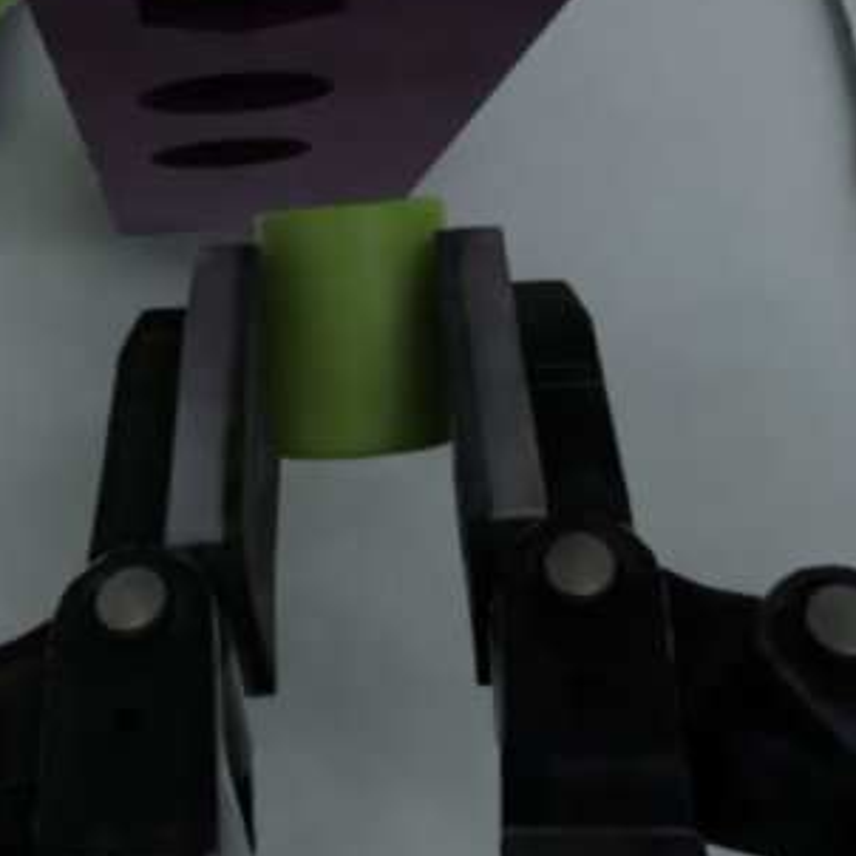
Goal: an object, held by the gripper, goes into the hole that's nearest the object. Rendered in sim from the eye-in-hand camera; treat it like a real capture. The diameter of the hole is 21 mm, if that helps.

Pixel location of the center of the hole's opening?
(236, 94)

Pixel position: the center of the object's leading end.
(349, 205)

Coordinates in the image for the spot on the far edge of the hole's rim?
(240, 112)

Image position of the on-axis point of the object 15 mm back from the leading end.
(364, 354)

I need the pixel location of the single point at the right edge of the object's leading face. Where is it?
(444, 195)

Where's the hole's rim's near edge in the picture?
(231, 73)

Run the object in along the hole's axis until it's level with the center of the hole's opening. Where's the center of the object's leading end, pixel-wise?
(338, 81)

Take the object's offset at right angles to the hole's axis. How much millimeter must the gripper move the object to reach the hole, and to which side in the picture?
11 mm to the left

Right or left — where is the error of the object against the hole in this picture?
Right

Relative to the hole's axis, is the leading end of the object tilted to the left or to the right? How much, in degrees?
1° left

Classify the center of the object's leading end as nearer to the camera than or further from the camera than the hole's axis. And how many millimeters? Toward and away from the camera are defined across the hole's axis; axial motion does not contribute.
2 mm nearer

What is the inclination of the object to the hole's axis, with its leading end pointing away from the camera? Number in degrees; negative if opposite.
-6

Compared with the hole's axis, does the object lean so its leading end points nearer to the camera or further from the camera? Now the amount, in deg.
6° nearer
